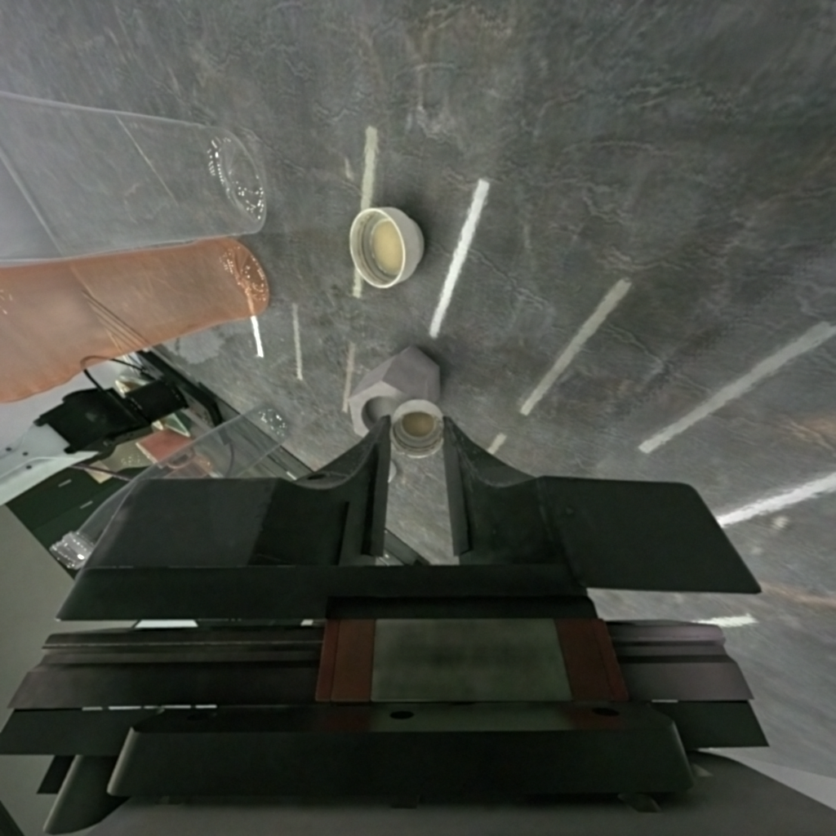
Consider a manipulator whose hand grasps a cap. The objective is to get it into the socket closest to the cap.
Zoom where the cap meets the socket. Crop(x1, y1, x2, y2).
crop(320, 350, 490, 520)
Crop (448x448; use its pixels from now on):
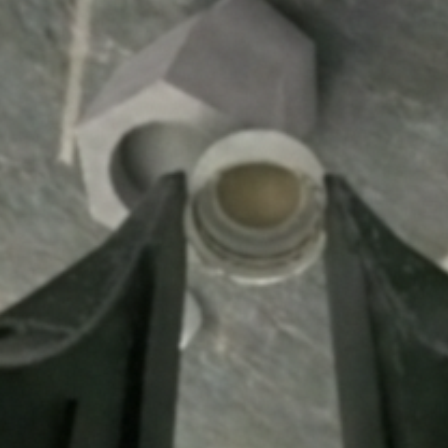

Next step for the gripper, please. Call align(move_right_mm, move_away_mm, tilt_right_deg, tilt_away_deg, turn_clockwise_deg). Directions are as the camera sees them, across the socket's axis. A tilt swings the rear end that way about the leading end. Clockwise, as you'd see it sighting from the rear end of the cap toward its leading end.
align(-18.3, 7.1, -5, 6, 0)
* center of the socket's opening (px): (174, 179)
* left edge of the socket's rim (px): (109, 158)
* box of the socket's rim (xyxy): [108, 119, 241, 234]
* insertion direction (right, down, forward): [0.13, -0.54, 0.83]
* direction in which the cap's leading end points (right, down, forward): [0.01, -0.48, 0.88]
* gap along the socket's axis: 3.4 mm
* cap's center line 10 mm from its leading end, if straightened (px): (252, 215)
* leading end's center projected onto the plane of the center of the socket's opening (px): (260, 180)
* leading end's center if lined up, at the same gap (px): (170, 188)
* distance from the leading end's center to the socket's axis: 19.7 mm
